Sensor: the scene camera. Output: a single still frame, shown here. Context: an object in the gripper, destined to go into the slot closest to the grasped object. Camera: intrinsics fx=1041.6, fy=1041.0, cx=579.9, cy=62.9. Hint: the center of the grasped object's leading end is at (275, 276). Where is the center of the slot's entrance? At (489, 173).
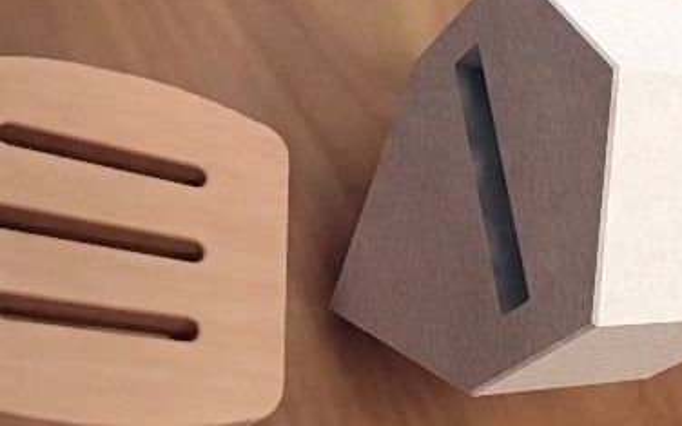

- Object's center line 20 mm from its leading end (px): (118, 248)
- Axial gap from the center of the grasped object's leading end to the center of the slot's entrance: 36.3 mm
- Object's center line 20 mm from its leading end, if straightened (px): (107, 280)
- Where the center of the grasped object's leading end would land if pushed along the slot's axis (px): (514, 271)
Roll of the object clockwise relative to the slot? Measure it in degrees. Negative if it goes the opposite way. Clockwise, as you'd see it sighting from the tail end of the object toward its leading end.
-0.2
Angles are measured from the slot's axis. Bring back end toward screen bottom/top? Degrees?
Toward screen bottom, 10.7°
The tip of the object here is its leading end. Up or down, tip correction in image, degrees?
Up 10.7°
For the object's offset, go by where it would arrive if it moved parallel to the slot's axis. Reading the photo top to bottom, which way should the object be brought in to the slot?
Toward the top
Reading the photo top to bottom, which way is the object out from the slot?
Toward the bottom
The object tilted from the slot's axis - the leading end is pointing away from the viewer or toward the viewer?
Away
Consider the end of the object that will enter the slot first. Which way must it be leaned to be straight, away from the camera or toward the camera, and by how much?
Toward the camera, 6.1°
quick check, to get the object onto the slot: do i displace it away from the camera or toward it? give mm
away from the camera, 7.8 mm
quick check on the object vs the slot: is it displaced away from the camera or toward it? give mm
toward the camera, 7.8 mm
